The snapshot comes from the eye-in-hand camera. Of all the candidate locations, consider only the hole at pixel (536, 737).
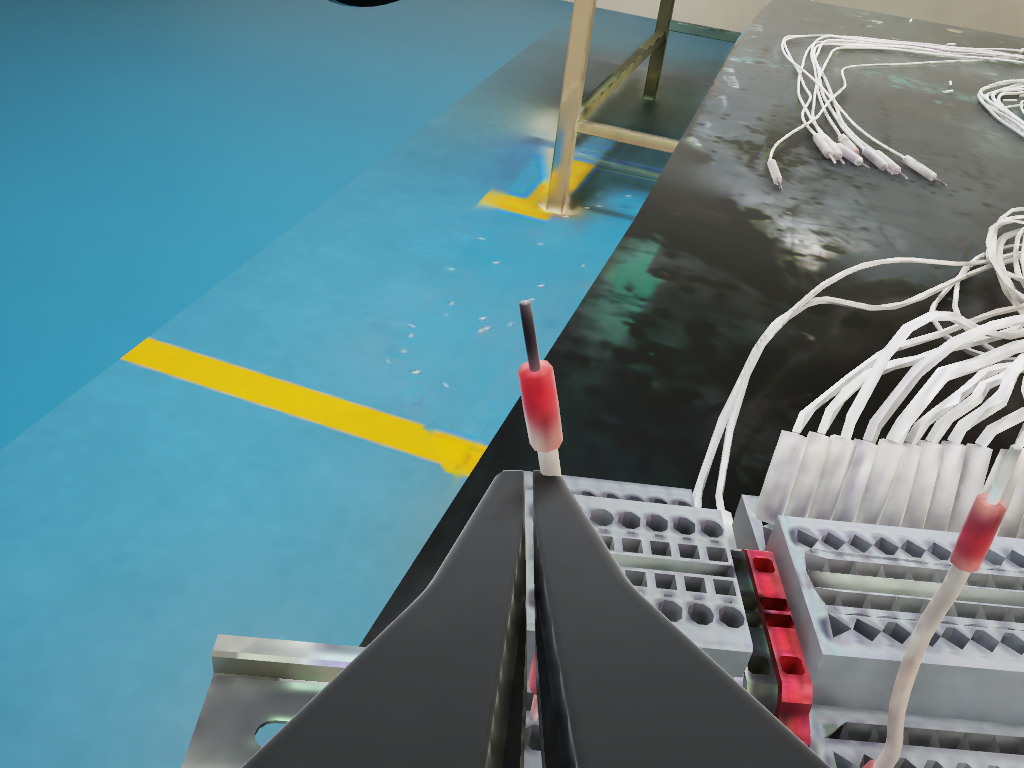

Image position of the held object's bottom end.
(534, 718)
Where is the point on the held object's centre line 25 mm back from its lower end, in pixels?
(529, 616)
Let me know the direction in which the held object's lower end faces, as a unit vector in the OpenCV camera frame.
[0.04, 0.79, 0.61]
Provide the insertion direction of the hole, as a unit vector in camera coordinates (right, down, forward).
[-0.11, 0.83, 0.55]
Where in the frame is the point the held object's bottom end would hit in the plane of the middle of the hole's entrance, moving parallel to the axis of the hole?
(532, 724)
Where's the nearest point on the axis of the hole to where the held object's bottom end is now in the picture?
(537, 731)
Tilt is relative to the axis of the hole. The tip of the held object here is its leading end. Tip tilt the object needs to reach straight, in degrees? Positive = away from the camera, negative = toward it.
-5.7°
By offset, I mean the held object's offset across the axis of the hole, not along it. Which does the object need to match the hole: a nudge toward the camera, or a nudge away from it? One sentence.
It needs a nudge toward the camera.
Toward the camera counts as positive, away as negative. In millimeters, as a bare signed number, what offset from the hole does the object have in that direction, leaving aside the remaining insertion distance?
-2
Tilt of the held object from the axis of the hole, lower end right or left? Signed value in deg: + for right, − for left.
7.5
